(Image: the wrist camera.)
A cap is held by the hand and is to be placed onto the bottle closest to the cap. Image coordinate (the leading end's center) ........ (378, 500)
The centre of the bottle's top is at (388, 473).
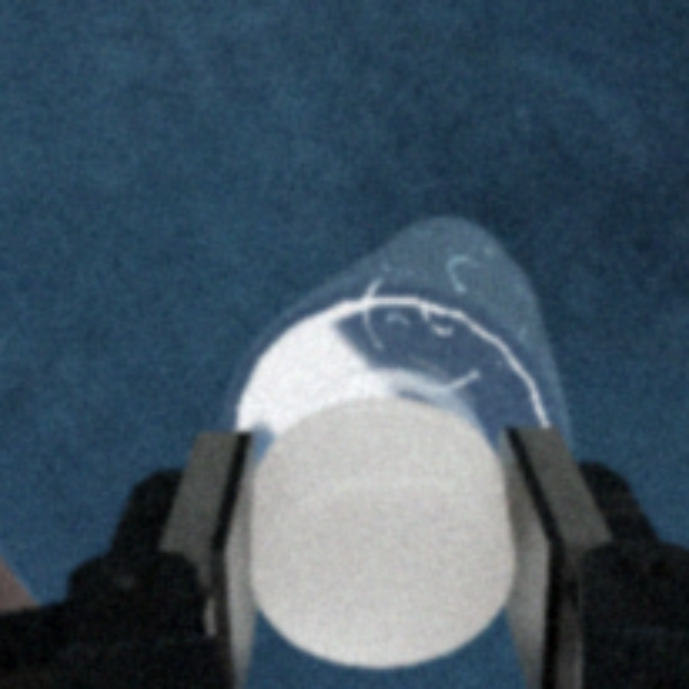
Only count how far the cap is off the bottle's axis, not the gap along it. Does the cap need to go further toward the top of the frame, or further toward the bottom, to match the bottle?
Further toward the bottom
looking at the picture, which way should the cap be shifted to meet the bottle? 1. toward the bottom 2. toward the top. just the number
1
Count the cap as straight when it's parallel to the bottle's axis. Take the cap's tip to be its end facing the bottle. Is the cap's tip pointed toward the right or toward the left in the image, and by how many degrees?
Toward the left, 8°
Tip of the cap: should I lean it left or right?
Right.
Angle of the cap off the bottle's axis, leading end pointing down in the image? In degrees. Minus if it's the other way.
-24
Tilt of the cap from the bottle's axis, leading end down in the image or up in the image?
Up
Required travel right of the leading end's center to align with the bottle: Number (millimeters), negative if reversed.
-1.8
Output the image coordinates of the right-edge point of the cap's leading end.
(505, 492)
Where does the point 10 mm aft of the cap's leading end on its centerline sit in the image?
(381, 554)
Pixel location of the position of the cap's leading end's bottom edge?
(375, 592)
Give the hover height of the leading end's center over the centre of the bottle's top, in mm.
32.0
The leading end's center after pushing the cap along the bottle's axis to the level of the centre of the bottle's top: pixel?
(400, 443)
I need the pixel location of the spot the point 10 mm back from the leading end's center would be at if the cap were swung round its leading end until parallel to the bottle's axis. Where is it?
(369, 523)
